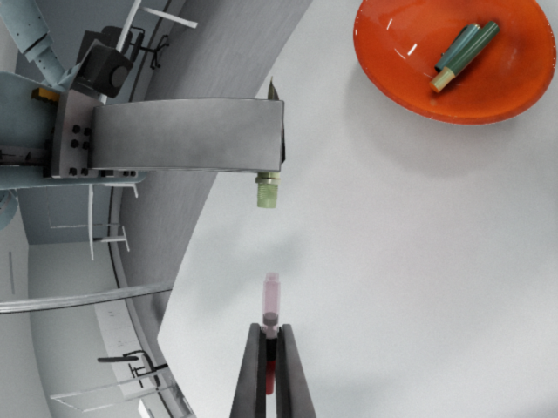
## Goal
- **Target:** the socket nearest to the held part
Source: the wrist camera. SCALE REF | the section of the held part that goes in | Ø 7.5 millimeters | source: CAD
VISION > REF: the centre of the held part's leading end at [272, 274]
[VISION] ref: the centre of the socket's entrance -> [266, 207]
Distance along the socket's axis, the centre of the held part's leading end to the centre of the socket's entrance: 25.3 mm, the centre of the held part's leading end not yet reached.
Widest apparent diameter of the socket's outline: 16 px
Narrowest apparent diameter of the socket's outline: 2 px
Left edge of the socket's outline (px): [258, 206]
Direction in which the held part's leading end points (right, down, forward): [0.05, -0.99, -0.12]
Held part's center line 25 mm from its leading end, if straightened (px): [269, 326]
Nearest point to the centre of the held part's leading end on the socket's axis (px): [263, 262]
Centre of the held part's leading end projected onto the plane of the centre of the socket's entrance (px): [276, 212]
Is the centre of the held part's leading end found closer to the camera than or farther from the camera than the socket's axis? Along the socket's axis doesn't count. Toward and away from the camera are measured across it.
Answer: Closer
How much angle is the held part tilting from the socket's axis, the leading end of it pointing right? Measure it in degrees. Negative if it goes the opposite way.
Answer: -1
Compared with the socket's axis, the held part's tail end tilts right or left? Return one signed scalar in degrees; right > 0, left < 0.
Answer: +1
